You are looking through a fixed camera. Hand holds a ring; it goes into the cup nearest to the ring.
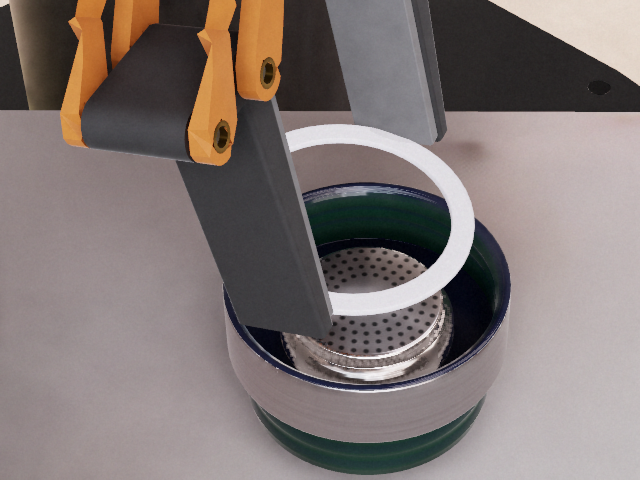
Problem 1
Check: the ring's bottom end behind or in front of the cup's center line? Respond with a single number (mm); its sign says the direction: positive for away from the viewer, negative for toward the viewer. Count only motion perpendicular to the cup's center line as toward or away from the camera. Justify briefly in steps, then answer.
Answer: Bottom at (346, 218), cup at (366, 279)
Gap along the axis ≈ 18.9 mm
Pushed straight in, it lands at (347, 275)
Its miss has a component of 4.3 px away from the viewer
Scale that way ≈ 3.04 px/mm
Offset = 4.3 / 3.04 = 1.4 mm
Answer: 1.4
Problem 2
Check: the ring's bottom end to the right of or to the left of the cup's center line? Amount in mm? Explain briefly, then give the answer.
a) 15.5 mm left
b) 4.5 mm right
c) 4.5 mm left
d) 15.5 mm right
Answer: Bottom at (346, 218), cup at (366, 279)
Gap along the axis ≈ 18.9 mm
Pushed straight in, it lands at (347, 275)
Its miss has a component of 19.2 px to the left
Scale that way ≈ 4.23 px/mm
Offset = 19.2 / 4.23 = 4.5 mm
Answer: c
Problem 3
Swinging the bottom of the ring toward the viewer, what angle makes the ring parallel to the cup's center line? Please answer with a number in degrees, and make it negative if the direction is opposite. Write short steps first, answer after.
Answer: If it were straight, the ring would be seen about 46° from end-on
It's seen about 43° from end-on
Its top leans 46 - 43 = 3° toward the viewer, so its bottom points away from the viewer
Answer: 3
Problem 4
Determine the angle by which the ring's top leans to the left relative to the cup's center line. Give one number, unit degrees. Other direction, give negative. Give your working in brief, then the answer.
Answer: Bottom at (346, 218)
10 mm back along its center line: (349, 187)
If it were straight, that would be at (345, 186)
The difference has a component of 3.6 px to the right
At about 4.45 px/mm, that's 3.6 / 4.45 = 0.8 mm
Its top leans asin(0.8 / 10) = 5° that way, so its bottom points to the left
Answer: -5
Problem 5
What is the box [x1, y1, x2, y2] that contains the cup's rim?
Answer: [230, 186, 503, 384]
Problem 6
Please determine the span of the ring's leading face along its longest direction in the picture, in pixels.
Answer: 257
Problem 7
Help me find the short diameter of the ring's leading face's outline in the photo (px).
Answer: 186
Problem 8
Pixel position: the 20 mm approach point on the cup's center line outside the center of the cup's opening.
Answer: (366, 218)
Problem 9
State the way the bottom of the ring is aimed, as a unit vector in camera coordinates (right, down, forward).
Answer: [-0.06, 0.67, 0.74]
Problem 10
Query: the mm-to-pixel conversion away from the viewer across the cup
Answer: 3.0
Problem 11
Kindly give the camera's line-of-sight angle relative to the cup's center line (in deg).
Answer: 44
